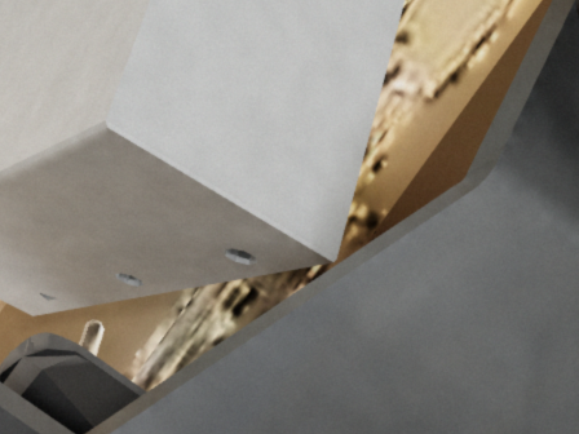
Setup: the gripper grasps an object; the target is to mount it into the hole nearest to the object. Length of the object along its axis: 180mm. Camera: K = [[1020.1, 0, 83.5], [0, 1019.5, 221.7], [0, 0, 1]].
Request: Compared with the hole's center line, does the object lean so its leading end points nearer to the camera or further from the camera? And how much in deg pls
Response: Further, 5.8 degrees

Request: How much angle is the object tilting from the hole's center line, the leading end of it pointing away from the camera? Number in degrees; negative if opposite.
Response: 5.8

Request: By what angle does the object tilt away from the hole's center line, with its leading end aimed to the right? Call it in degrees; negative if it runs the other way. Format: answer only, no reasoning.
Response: -1.4

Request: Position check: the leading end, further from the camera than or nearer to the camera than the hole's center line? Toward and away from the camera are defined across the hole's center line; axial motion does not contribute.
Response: Further

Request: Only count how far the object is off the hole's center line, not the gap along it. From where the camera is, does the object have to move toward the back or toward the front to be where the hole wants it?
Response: front

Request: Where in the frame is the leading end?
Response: (96, 322)

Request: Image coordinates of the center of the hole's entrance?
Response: (129, 279)

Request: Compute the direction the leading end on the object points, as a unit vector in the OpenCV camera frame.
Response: [0.29, -0.85, 0.44]

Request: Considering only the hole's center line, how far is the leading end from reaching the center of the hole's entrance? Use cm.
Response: 0.70 cm

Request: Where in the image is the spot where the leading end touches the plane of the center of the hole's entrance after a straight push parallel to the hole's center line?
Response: (108, 287)
